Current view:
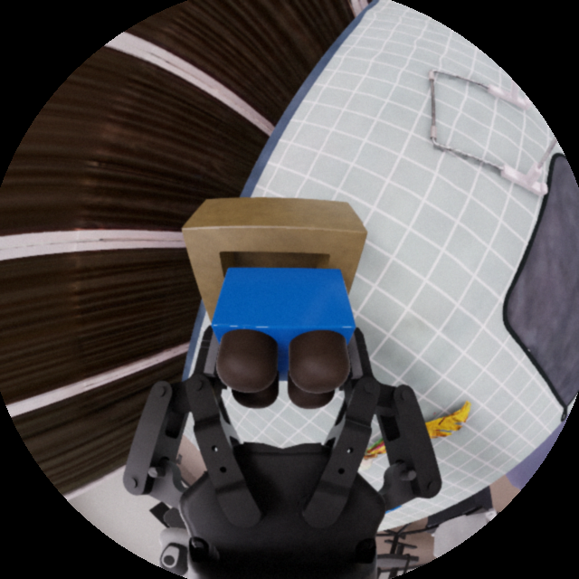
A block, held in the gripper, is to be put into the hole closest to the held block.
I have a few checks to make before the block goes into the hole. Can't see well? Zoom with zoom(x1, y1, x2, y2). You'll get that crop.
zoom(150, 220, 400, 470)
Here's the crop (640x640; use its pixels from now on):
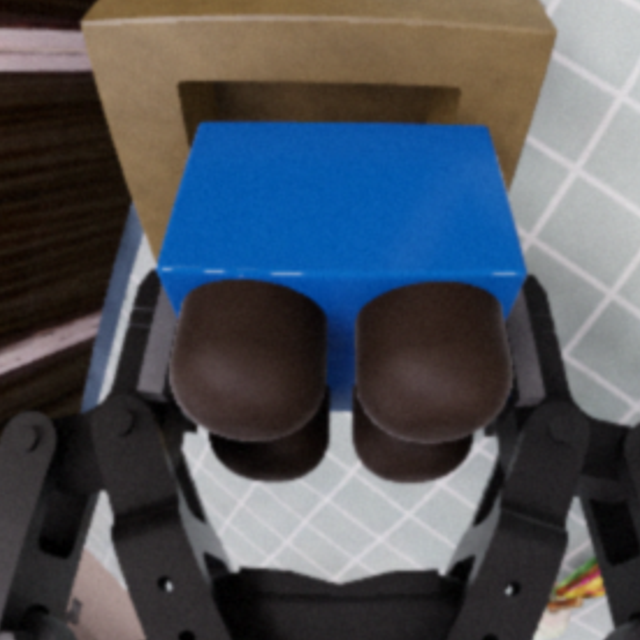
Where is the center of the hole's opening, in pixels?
x=318, y=185
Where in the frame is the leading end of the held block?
x=342, y=220
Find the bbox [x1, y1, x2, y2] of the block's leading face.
[197, 121, 489, 289]
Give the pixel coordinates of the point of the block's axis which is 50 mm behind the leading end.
x=340, y=414
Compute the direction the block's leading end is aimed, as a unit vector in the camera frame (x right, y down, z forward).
[-0.01, -0.70, 0.71]
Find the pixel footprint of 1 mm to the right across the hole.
4.0
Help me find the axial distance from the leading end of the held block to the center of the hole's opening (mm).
8.9 mm
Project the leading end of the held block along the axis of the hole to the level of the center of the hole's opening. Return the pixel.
x=342, y=194
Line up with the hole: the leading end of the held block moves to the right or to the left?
left
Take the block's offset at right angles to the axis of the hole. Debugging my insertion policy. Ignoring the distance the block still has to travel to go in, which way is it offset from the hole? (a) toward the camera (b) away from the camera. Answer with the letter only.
b
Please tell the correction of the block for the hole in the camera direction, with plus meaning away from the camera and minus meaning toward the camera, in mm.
-2.8 mm
